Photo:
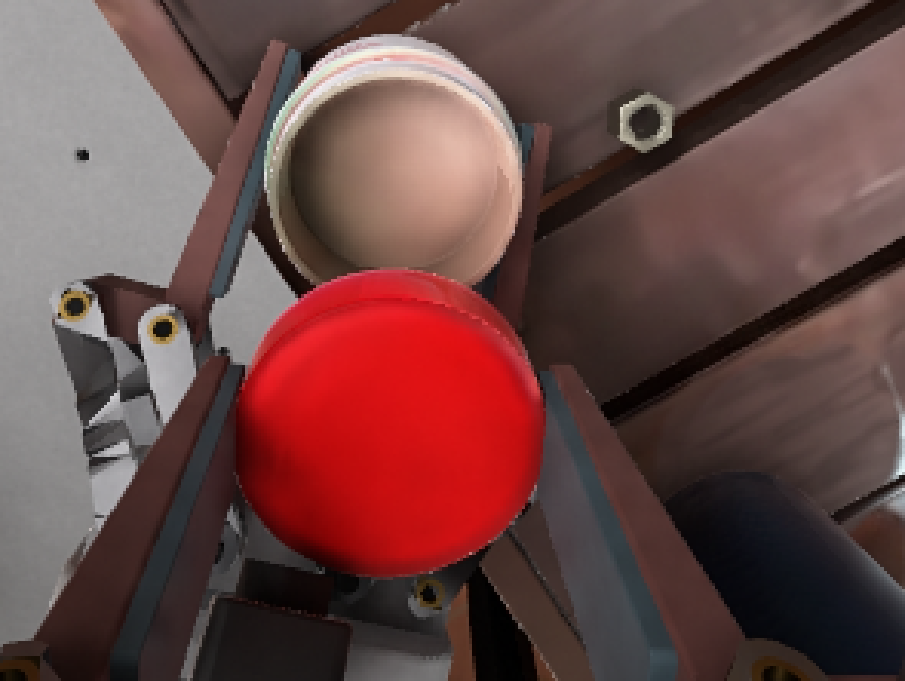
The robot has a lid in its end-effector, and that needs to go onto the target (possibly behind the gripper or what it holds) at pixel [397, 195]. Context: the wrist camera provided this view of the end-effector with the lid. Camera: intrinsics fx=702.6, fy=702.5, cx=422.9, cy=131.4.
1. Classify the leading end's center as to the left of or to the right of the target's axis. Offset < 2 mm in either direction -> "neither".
left

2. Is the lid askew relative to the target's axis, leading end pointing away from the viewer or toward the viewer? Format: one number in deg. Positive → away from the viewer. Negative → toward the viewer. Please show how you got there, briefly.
Leading end at (390, 403)
10 mm back along its center line: (391, 435)
If it were straight, that would be at (391, 435)
The difference has a component of 0.5 px away from the viewer
At about 4.98 px/mm, that's 0.5 / 4.98 = 0.1 mm
Its rear end leans asin(0.1 / 10) = 1° that way, so its leading end points toward the viewer
Final answer: -1

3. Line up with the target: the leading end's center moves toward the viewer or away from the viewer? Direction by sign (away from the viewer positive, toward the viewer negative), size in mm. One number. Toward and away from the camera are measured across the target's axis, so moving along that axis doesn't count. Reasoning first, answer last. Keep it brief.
Leading end at (390, 403), target at (397, 195)
Gap along the axis ≈ 12.3 mm
Pushed straight on, it lands at (389, 369)
Its miss has a component of 173.2 px away from the viewer
Scale that way ≈ 4.56 px/mm
Offset = 173.2 / 4.56 = 38.0 mm
Final answer: -38.0

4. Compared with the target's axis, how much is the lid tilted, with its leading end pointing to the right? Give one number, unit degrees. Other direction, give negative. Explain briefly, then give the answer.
Leading end at (390, 403)
10 mm back along its center line: (391, 435)
If it were straight, that would be at (391, 435)
The difference has a component of 0.4 px to the left
At about 5.58 px/mm, that's 0.4 / 5.58 = 0.1 mm
Its rear end leans asin(0.1 / 10) = 1° that way, so its leading end points to the right
Final answer: 1
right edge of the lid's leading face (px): (533, 392)
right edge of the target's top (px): (523, 187)
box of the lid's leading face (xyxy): [244, 267, 533, 527]
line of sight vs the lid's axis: 33°
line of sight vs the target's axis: 17°
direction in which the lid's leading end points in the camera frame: [-0.06, -0.21, 0.98]
